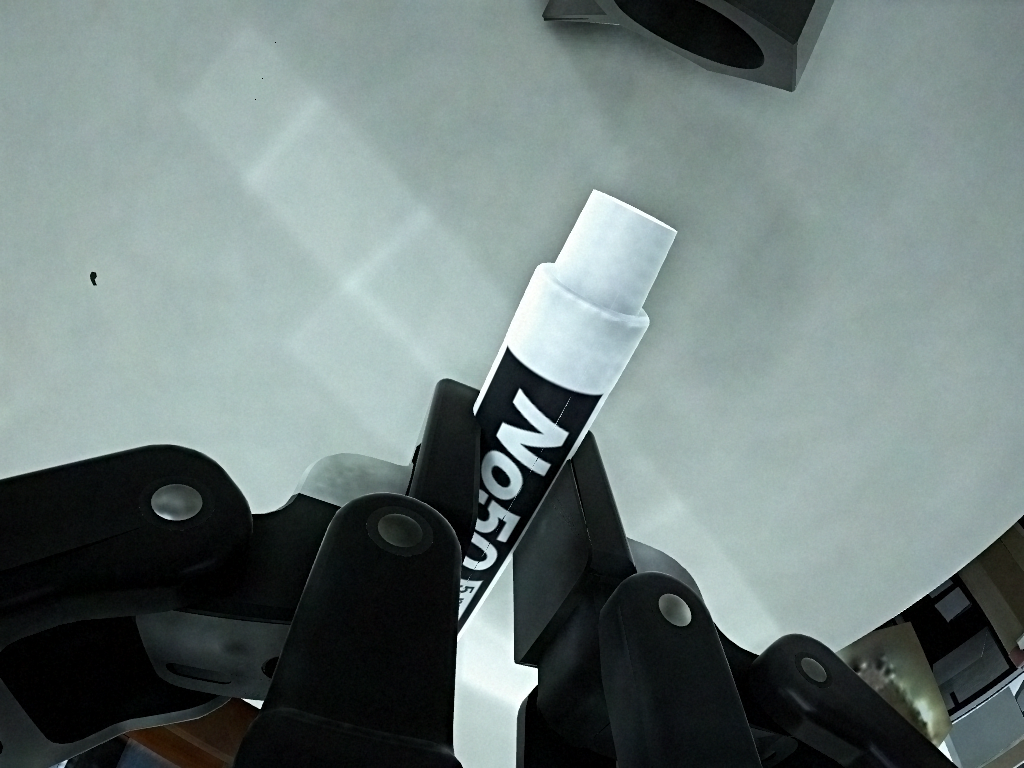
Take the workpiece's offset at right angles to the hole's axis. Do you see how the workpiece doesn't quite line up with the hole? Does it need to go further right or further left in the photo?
It needs to go further left.
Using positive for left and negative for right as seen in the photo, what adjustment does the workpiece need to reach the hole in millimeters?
+4.1 mm
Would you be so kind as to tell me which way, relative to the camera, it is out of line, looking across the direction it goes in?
Toward the camera
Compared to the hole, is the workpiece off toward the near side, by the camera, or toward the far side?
Toward the near side, 3.6 mm.
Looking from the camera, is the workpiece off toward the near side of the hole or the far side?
Near side
